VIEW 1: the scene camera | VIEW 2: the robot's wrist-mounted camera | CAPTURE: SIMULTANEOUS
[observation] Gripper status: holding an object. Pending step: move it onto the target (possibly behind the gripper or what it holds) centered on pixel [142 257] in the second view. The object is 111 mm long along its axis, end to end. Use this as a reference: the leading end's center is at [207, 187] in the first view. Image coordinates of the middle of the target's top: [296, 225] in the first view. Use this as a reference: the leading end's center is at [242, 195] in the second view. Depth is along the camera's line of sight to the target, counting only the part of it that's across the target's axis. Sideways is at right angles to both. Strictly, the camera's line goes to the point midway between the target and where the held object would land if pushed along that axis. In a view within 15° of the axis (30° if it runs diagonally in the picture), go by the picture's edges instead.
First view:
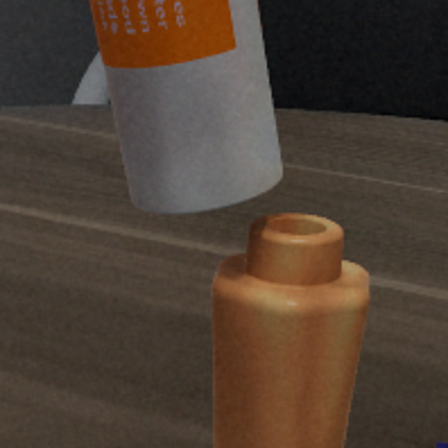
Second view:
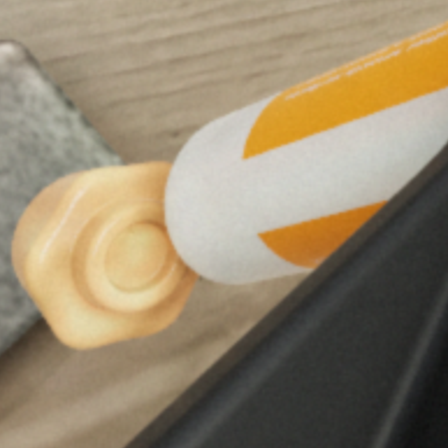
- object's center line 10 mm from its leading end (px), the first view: [191, 102]
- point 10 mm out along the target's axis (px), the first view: [303, 138]
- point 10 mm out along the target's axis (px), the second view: [169, 266]
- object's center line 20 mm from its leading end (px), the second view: [343, 164]
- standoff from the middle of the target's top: 3.5 mm
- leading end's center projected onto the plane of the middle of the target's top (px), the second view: [231, 194]
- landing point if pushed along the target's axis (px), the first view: [205, 217]
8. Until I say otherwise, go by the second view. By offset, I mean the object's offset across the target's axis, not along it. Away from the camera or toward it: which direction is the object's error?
Away from the camera.
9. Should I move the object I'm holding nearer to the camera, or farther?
I should move it nearer.
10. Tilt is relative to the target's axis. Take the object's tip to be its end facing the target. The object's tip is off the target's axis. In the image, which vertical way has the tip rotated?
Down
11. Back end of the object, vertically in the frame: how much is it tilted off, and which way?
12°, up
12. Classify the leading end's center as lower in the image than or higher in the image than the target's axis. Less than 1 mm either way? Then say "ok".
higher
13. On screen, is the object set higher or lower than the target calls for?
higher
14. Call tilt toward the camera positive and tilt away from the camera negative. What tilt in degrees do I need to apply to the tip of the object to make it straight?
-5°
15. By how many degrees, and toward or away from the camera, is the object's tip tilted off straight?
5 degrees, toward the camera.
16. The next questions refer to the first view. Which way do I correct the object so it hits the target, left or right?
right
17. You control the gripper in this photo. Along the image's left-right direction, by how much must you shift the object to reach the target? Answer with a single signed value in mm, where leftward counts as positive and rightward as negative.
-10.4 mm
